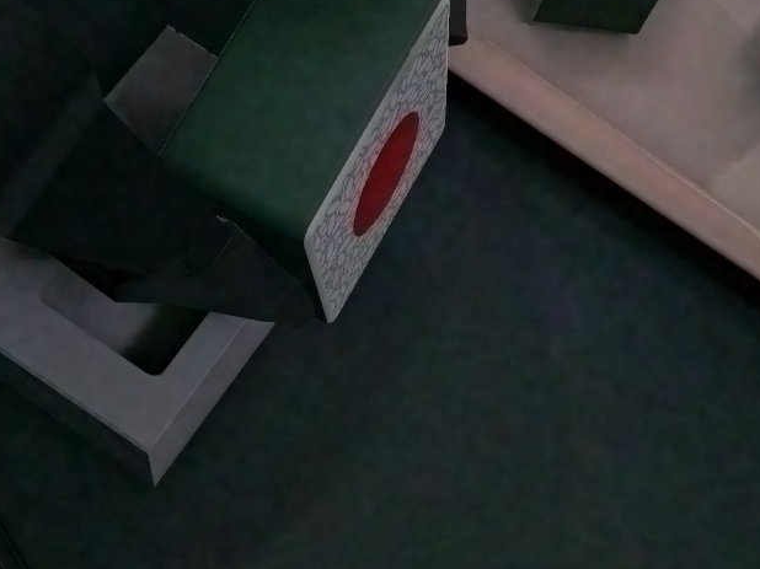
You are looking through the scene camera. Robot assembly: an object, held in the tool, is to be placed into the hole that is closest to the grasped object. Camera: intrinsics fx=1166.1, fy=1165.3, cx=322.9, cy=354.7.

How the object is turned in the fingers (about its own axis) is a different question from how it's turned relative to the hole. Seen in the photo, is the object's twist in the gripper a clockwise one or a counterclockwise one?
It's a counterclockwise twist.
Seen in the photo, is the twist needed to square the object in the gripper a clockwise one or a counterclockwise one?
It's a clockwise twist.
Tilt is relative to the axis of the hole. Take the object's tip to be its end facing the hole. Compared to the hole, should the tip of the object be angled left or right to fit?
Left.
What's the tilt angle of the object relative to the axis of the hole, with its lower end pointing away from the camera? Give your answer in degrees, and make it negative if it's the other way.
4
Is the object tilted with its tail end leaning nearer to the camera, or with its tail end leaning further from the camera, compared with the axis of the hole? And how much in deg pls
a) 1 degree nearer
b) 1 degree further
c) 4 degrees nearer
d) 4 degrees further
c
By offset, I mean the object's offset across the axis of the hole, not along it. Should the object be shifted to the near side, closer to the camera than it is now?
Yes
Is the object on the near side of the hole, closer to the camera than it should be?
No
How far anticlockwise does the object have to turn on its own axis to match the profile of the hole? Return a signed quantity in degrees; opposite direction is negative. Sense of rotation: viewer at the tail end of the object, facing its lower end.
-4
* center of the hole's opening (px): (171, 243)
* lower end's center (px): (333, 198)
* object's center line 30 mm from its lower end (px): (307, 108)
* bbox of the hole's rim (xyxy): [35, 116, 300, 380]
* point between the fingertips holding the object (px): (355, 182)
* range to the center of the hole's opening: 18.3 cm
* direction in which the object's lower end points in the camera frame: [0.12, 0.26, 0.96]
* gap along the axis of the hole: 6 mm
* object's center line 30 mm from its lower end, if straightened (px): (357, 96)
